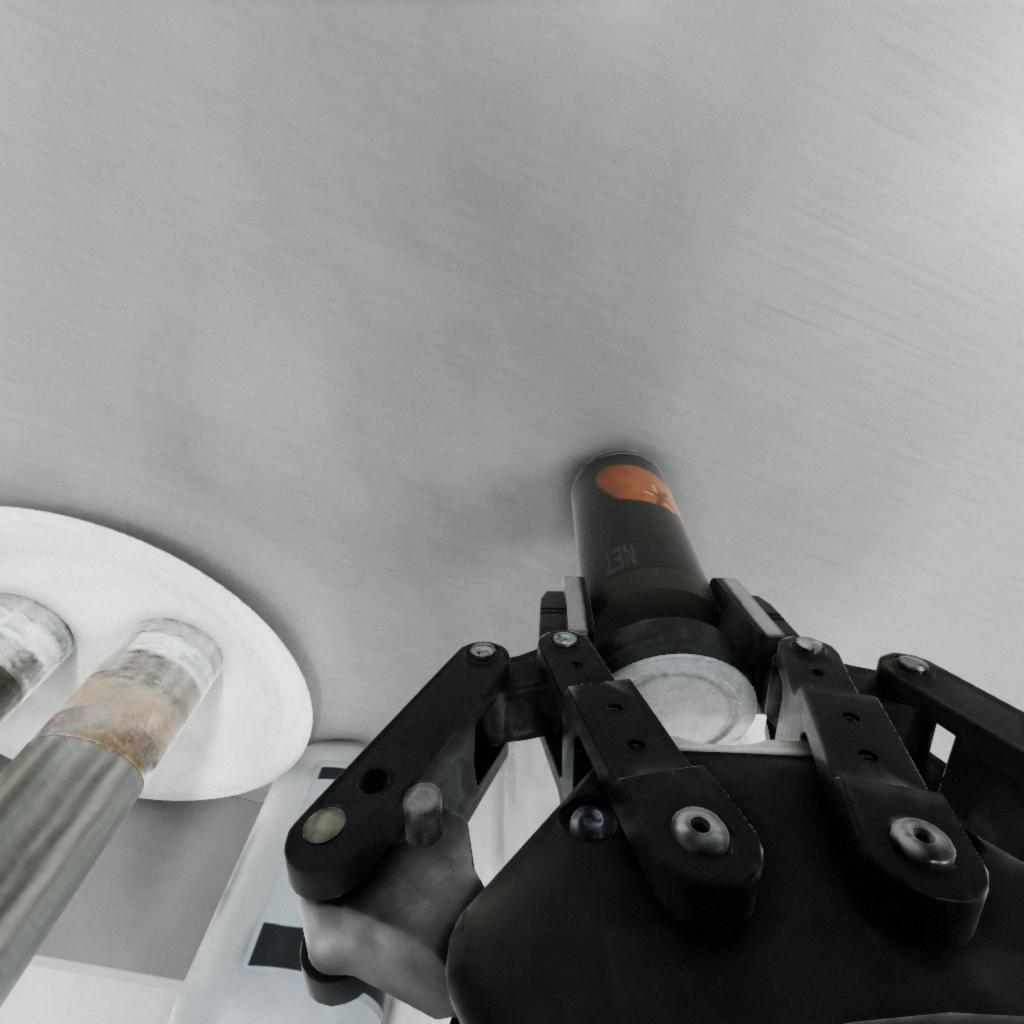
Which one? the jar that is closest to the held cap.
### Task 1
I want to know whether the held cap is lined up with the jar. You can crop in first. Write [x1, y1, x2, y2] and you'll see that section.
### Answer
[470, 510, 750, 790]
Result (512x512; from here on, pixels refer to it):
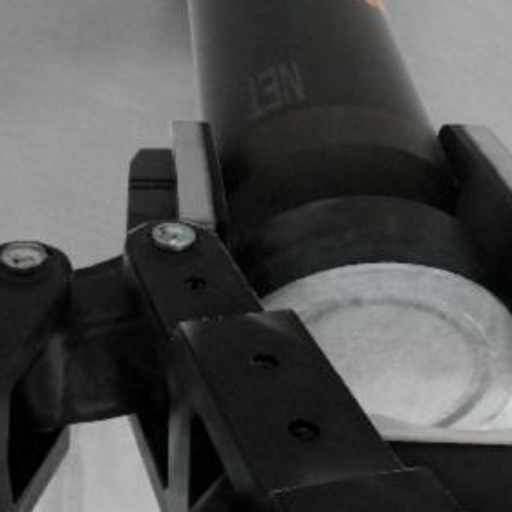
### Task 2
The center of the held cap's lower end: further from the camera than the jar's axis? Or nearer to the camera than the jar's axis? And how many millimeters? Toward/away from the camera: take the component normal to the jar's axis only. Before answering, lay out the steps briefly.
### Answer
Leading end at (350, 299), jar at (339, 240)
Gap along the axis ≈ 14.8 mm
Pushed straight on, it lands at (331, 225)
Its miss has a component of 15.4 px nearer to the camera
Scale that way ≈ 4.51 px/mm
Offset = 15.4 / 4.51 = 3.4 mm
=> nearer, 3.4 mm
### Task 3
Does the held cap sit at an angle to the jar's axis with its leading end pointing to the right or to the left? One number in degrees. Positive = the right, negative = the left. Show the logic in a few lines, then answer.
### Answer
Leading end at (350, 299)
10 mm back along its center line: (364, 357)
If it were straight, that would be at (364, 357)
The difference has a component of 0.5 px to the right
At about 7.49 px/mm, that's 0.5 / 7.49 = 0.1 mm
Its back end leans asin(0.1 / 10) = 1° that way, so its leading end points to the left
=> -1
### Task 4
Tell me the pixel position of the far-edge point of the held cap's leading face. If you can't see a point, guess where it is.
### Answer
(371, 387)
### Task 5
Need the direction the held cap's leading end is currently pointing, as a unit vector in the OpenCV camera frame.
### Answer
[0.04, -0.52, 0.85]
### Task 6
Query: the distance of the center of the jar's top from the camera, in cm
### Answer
16.5 cm
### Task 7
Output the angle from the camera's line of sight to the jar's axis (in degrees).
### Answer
47 degrees
